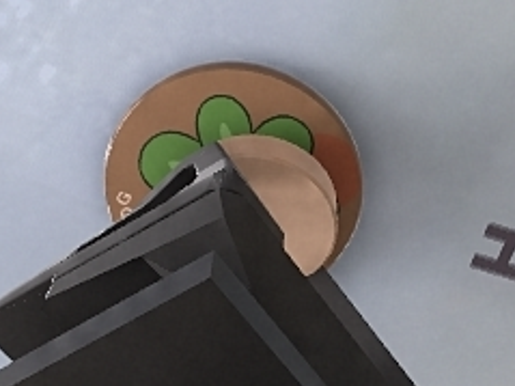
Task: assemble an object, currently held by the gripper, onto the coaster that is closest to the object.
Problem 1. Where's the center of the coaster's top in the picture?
[232, 192]

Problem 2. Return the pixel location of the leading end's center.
[257, 201]

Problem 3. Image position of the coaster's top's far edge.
[209, 301]

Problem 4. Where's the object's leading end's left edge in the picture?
[179, 185]

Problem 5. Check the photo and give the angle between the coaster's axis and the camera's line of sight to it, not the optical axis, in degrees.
30°

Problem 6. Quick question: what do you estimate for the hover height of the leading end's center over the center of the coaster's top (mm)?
5.8 mm

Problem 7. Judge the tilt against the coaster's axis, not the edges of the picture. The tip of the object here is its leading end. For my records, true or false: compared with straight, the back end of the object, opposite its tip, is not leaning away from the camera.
False

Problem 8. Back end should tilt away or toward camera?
toward
